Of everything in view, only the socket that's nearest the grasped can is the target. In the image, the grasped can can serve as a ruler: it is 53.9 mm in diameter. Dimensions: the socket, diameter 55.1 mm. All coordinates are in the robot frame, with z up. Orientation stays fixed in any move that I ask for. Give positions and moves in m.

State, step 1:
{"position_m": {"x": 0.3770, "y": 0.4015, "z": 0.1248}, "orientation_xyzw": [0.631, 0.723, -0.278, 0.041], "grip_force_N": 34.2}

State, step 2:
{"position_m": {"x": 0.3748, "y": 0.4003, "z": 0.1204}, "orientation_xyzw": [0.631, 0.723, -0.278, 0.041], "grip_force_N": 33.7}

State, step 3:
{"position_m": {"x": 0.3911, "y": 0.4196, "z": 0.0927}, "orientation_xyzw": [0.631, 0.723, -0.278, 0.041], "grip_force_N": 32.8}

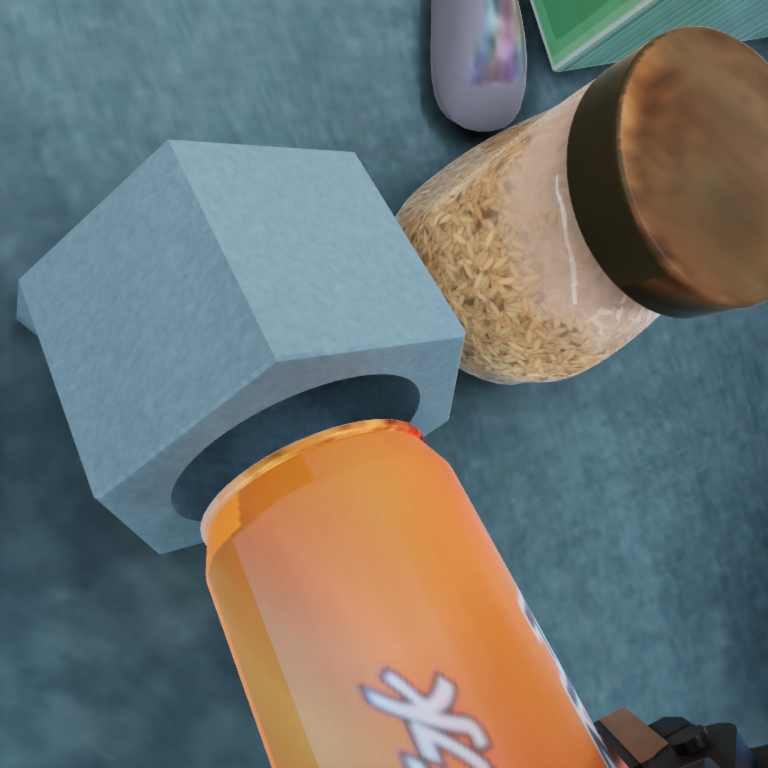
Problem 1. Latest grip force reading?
32.8 N
